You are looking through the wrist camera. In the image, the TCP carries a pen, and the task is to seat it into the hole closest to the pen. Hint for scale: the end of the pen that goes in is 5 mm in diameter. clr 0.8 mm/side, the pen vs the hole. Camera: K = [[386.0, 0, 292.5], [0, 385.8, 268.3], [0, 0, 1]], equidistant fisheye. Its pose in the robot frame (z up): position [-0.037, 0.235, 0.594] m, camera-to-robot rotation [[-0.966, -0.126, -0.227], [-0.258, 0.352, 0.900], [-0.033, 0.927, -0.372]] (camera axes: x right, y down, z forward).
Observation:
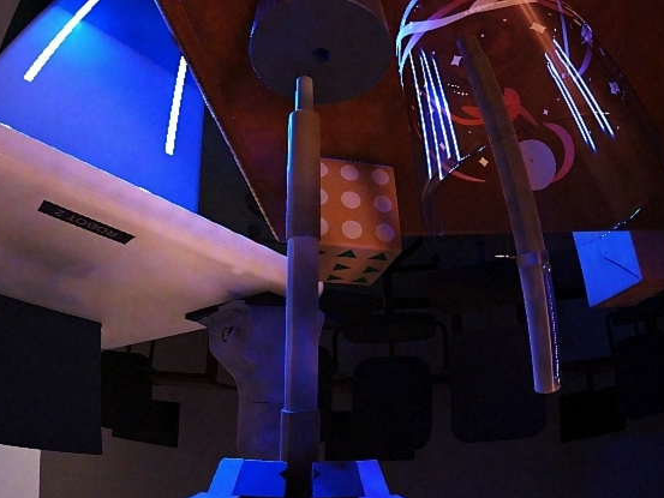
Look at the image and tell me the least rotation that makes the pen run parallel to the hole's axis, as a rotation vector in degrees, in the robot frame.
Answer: [9, 3, 0]

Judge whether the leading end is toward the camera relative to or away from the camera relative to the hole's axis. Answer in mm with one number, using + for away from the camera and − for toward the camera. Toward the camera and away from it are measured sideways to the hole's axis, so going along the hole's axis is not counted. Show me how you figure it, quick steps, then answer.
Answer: Leading end at [304, 80], hole at [320, 55]
Gap along the axis ≈ 19.2 mm
Pushed straight in, it lands at [305, 45]
Its miss has a component of 10.2 px toward the camera
Scale that way ≈ 2.27 px/mm
Offset = 10.2 / 2.27 = 4.5 mm
Answer: -4.5

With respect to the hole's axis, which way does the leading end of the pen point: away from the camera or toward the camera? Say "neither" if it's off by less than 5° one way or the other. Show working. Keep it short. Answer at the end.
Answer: Leading end at [304, 80]
50 mm back along its center line: [303, 235]
If it were straight, that would be at [301, 222]
The difference has a component of 15.6 px away from the camera
At about 1.93 px/mm, that's 15.6 / 1.93 = 8.1 mm
Its rear end leans asin(8.1 / 50) = 9° that way, so its leading end points toward the camera
Answer: toward

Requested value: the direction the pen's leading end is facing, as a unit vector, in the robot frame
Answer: [0.06, -0.15, -0.99]

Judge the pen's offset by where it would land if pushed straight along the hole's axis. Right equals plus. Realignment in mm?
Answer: 5.2 mm

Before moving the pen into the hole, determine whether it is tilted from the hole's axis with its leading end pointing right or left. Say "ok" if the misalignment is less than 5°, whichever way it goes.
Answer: ok

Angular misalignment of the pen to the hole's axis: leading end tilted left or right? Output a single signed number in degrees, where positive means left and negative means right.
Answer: 0

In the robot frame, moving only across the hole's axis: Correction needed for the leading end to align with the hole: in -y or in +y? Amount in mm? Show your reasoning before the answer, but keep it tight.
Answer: Move right ≈ 5.2 mm, along [-0.96, -0.30, 0.00]
Move away from the camera ≈ 4.5 mm, along [-0.30, 0.96, 0.00]
y: 5.2 × -0.3 + 4.5 × 0.96 = 2.8 mm
Answer: +y, 2.8 mm
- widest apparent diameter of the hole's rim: 19 px
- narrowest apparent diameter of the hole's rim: 15 px
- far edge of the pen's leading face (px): [304, 85]
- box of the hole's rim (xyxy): [311, 48, 330, 62]
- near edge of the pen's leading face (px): [304, 75]
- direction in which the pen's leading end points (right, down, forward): [0.02, -0.98, 0.22]
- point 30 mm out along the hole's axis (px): [322, 114]
